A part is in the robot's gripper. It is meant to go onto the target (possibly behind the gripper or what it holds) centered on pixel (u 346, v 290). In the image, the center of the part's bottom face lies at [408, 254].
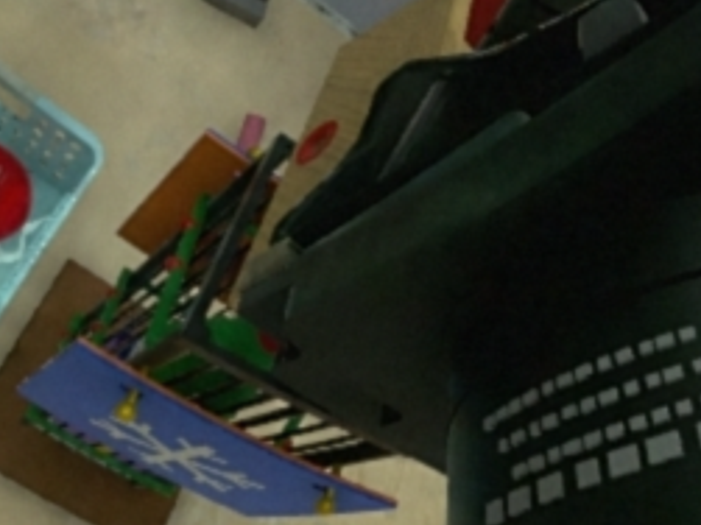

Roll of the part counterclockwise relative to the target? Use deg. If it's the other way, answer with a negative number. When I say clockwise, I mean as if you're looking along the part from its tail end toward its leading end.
0
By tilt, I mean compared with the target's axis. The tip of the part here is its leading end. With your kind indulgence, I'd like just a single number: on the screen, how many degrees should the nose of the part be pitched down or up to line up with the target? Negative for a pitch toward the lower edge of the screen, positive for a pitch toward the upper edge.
-9°
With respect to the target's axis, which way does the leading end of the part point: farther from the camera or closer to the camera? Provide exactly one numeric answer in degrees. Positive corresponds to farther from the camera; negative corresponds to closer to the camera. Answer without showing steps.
-7
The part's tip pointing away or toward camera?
toward
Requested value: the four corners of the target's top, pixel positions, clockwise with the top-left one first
[280, 129], [465, 249], [422, 457], [180, 336]
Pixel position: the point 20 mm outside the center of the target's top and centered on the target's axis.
[378, 273]
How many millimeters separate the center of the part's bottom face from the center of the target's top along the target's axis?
37.7 mm
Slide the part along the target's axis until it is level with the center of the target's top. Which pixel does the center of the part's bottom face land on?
[345, 289]
